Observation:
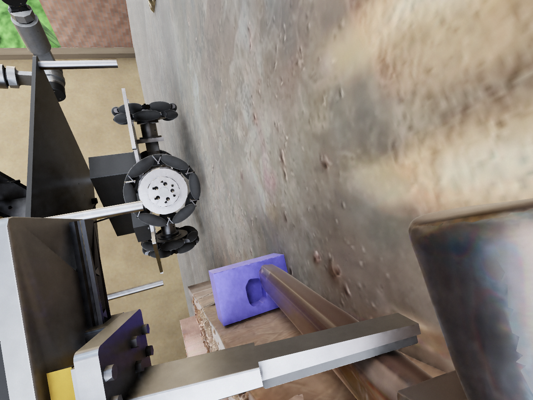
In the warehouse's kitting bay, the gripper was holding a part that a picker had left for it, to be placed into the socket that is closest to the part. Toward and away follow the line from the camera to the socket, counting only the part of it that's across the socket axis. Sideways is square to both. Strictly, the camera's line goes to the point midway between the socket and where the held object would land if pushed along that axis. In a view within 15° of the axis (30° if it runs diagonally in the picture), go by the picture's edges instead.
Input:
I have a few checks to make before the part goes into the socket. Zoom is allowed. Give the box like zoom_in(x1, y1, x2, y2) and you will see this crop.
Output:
zoom_in(200, 220, 330, 350)
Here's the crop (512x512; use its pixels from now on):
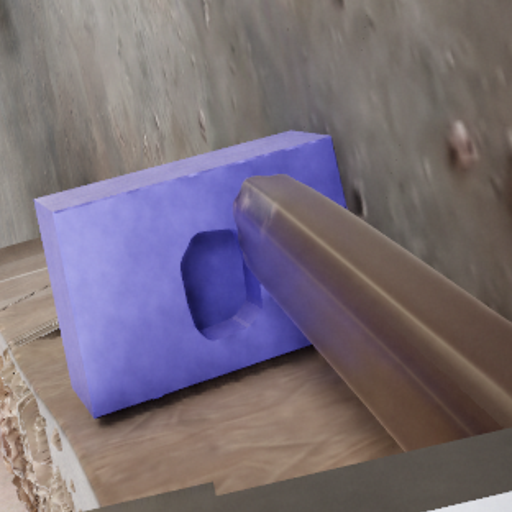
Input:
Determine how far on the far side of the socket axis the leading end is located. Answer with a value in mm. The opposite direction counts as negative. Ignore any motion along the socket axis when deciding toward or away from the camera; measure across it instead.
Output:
+4
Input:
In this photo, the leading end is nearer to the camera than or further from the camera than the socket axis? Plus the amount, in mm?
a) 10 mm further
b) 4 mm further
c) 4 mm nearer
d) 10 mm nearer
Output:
b
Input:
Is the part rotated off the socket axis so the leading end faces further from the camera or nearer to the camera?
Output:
Further
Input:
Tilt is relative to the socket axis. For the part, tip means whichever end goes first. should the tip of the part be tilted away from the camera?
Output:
no
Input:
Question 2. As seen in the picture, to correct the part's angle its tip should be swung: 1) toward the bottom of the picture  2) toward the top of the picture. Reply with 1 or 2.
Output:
1
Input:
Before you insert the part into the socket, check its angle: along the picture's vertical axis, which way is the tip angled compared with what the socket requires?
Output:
Up
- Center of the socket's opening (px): (222, 281)
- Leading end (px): (271, 223)
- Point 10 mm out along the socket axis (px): (233, 287)
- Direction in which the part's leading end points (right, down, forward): [-0.17, 0.09, 0.98]
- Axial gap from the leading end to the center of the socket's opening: 8 mm
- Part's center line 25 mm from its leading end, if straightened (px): (303, 234)
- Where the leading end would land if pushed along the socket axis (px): (262, 219)
